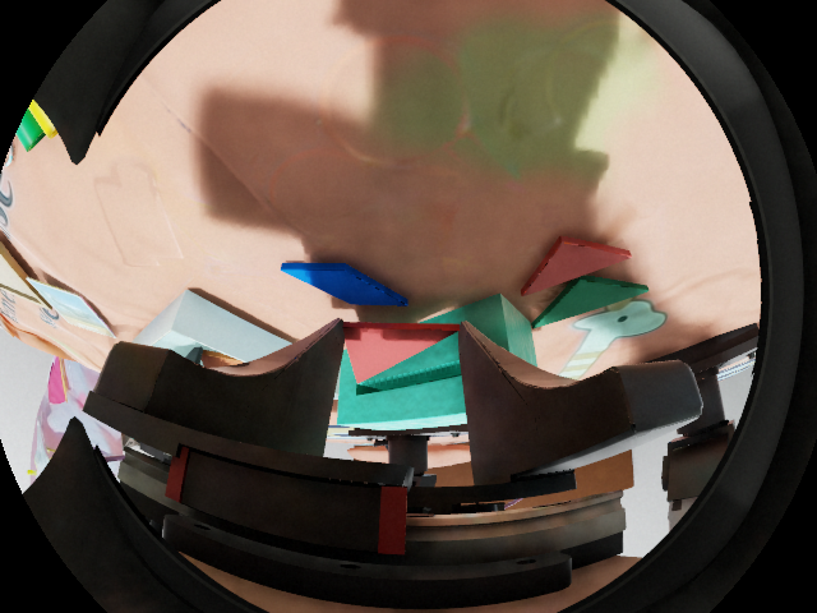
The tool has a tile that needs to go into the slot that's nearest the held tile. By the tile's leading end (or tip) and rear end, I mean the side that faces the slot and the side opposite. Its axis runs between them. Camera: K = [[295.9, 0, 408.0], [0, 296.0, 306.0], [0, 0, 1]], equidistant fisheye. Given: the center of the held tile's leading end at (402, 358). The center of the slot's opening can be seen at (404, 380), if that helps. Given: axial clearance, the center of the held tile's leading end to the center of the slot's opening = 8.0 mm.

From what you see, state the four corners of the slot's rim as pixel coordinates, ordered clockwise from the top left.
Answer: (356, 383), (468, 357), (470, 373), (355, 395)
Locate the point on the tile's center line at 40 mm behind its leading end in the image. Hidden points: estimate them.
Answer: (346, 327)
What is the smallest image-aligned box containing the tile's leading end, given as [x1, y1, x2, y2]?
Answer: [358, 324, 460, 383]
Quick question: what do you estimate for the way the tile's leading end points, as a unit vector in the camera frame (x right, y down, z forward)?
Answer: [0.71, 0.49, 0.51]
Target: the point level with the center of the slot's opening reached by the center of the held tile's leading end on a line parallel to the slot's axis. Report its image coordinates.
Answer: (410, 361)
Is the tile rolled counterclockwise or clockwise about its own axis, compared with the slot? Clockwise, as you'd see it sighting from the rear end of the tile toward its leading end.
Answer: Counterclockwise
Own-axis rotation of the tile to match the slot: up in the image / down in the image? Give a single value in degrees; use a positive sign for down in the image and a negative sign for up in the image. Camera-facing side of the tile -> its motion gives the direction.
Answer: 9
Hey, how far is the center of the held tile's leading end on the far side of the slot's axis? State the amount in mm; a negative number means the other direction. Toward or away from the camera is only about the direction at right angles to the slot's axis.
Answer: -0.7
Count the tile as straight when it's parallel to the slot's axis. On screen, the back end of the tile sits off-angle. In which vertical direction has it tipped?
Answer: Up
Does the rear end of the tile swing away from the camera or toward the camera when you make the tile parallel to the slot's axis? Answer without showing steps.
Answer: Toward
